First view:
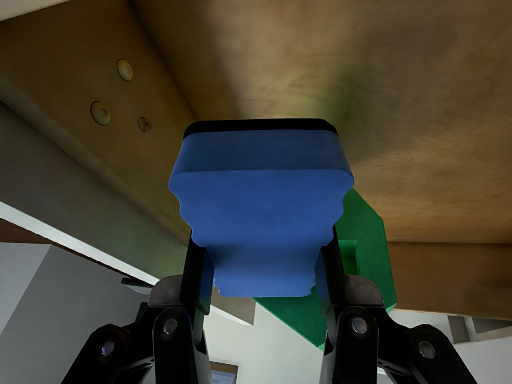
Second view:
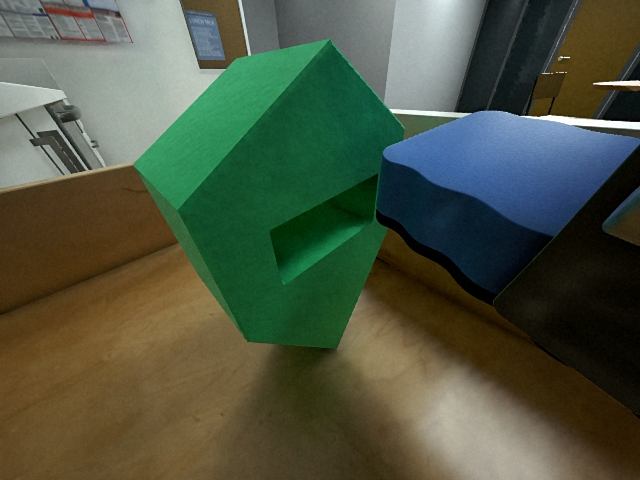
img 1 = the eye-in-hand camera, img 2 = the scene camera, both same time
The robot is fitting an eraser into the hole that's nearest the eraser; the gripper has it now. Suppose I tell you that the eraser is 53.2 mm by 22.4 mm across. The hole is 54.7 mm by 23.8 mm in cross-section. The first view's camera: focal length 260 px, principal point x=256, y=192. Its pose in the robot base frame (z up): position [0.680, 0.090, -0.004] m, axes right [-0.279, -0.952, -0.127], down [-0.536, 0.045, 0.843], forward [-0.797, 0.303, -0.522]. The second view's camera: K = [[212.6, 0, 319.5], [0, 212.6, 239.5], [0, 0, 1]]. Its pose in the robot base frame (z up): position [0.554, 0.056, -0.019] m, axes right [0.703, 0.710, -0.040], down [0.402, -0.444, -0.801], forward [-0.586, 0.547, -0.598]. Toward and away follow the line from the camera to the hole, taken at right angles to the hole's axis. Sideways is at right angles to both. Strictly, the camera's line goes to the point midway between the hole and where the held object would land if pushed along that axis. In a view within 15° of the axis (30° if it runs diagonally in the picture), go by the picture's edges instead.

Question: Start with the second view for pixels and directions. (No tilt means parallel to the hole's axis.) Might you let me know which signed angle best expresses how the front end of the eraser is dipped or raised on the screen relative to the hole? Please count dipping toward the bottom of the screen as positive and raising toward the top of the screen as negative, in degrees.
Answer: -12°
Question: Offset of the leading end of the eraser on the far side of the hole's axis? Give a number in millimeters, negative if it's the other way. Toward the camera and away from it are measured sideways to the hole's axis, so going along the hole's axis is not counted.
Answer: 15.8
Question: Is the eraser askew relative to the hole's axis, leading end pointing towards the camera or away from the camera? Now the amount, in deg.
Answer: away, 9°
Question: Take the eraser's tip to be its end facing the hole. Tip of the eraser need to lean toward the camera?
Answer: Yes
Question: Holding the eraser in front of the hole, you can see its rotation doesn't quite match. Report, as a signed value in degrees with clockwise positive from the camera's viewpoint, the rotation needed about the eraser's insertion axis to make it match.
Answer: +6 degrees
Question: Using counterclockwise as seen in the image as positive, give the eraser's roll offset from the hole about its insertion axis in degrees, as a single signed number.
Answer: 6
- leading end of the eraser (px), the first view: x=264, y=278
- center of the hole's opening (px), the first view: x=315, y=256
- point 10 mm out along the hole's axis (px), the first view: x=313, y=251
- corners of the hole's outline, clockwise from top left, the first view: x=276, y=240, x=357, y=239, x=361, y=276, x=273, y=273
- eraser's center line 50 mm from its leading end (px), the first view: x=263, y=238
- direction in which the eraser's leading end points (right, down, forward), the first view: [0.04, 0.63, 0.78]
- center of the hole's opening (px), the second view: x=335, y=224
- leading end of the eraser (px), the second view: x=424, y=160
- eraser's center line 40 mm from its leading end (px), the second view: x=565, y=220
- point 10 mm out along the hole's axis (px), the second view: x=356, y=234
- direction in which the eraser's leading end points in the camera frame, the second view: [-0.52, -0.58, 0.62]
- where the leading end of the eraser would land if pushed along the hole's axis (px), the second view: x=382, y=153
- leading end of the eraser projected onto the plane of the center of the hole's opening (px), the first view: x=271, y=285
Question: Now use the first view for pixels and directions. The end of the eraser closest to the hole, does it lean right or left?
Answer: It leans left.
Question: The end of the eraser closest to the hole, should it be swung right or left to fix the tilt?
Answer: It should be swung right.
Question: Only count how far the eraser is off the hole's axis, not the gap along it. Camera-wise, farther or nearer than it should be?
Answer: Nearer
